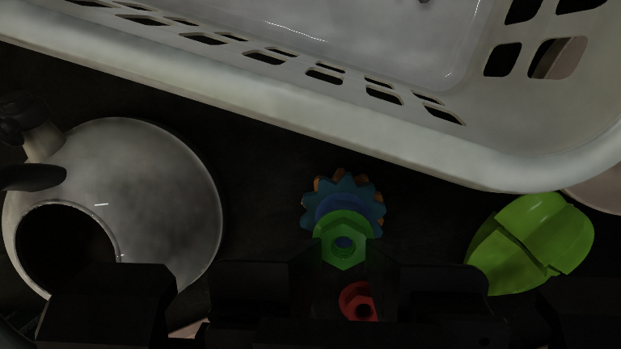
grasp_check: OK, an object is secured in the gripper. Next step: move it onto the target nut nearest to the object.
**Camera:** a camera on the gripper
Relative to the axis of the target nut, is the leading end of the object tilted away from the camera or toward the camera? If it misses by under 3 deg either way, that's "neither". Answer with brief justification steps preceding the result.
Leading end at (343, 237)
10 mm back along its center line: (343, 245)
If it were straight, that would be at (343, 245)
The difference has a component of 0.4 px away from the camera
At about 1.73 px/mm, that's 0.4 / 1.73 = 0.2 mm
Its rear end leans asin(0.2 / 10) = 1° that way, so its leading end points toward the camera
So: neither

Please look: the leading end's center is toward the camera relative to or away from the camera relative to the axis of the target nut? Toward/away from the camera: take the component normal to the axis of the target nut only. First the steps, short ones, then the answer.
Leading end at (343, 237), target nut at (342, 226)
Gap along the axis ≈ 8.6 mm
Pushed straight on, it lands at (343, 231)
Its miss has a component of 4.7 px away from the camera
Scale that way ≈ 1.61 px/mm
Offset = 4.7 / 1.61 = 2.9 mm
So: away
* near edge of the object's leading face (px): (342, 208)
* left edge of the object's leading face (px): (312, 237)
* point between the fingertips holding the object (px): (346, 244)
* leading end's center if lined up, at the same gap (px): (342, 232)
